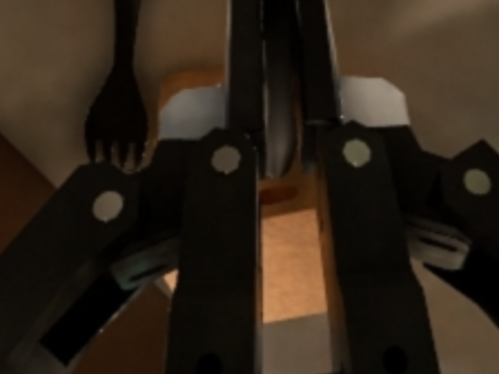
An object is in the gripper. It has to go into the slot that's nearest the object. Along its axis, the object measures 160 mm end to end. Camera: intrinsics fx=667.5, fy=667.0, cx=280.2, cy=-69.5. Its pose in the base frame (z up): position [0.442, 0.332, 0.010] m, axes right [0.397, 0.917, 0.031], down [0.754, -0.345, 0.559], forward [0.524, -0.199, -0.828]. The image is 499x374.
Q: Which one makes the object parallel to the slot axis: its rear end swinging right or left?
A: Left

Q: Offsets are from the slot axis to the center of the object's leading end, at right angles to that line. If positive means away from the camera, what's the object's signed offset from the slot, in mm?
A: +3 mm

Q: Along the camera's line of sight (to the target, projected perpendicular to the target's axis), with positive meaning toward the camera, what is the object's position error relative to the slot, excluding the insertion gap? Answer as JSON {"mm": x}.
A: {"mm": -3}

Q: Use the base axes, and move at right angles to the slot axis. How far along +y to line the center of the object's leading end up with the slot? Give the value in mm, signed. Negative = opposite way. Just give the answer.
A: -2

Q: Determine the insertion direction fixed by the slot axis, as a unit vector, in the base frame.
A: [0.98, -0.19, 0.00]
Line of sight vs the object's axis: 36°

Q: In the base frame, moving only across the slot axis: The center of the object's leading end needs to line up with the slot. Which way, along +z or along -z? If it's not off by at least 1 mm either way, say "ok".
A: +z
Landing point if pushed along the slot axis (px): [278, 183]
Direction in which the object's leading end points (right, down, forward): [0.00, 0.83, 0.56]

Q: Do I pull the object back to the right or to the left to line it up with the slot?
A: left

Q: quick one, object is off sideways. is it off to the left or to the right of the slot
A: to the right
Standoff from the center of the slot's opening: 4 mm
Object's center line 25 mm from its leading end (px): [275, 114]
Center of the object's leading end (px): [275, 175]

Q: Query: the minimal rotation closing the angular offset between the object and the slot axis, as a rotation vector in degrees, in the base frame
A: [0, 0, 13]

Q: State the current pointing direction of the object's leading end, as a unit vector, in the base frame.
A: [0.92, -0.40, 0.00]
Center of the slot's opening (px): [270, 196]
